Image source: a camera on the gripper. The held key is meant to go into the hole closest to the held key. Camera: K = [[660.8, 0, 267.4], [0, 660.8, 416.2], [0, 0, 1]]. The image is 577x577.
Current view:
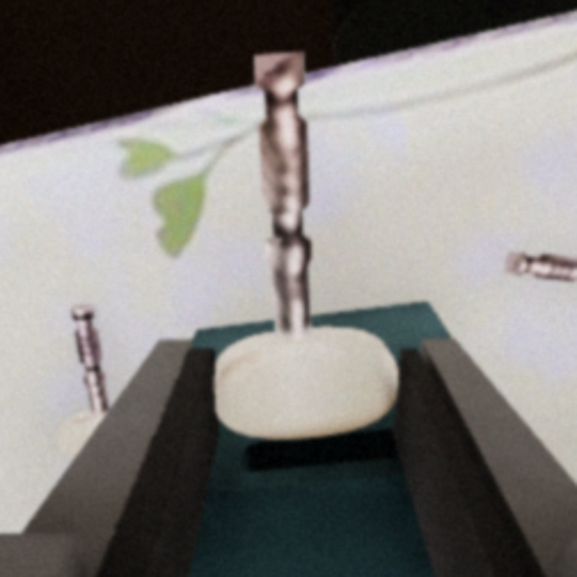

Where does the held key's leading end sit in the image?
(307, 429)
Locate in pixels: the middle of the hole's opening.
(336, 448)
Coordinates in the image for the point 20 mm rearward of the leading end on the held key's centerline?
(300, 283)
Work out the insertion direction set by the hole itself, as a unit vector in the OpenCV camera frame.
[0.14, 0.91, 0.39]
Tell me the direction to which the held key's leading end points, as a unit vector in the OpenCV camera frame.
[0.08, 0.88, 0.47]
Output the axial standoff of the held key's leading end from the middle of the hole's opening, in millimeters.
2.9
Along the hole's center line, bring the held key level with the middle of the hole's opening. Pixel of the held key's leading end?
(310, 449)
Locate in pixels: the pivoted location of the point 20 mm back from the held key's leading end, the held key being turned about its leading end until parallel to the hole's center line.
(288, 280)
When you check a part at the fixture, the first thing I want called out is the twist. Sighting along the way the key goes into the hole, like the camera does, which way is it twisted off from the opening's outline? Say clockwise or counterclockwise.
counterclockwise
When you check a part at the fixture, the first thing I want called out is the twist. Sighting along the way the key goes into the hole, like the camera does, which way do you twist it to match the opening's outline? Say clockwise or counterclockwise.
clockwise
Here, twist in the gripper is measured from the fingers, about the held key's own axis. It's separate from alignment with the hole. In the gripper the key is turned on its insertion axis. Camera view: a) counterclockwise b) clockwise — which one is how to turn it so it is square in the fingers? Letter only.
b
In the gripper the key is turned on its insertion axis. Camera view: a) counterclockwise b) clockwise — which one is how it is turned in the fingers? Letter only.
a
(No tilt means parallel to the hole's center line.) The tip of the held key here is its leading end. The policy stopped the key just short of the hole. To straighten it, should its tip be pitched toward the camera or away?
Its tip should be pitched toward the camera.
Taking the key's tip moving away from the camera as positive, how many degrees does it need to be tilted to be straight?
-5°
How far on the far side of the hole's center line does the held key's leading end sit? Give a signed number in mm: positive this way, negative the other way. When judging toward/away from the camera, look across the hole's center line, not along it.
+0.7
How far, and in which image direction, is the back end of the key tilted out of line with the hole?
4° to the right
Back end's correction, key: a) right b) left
b
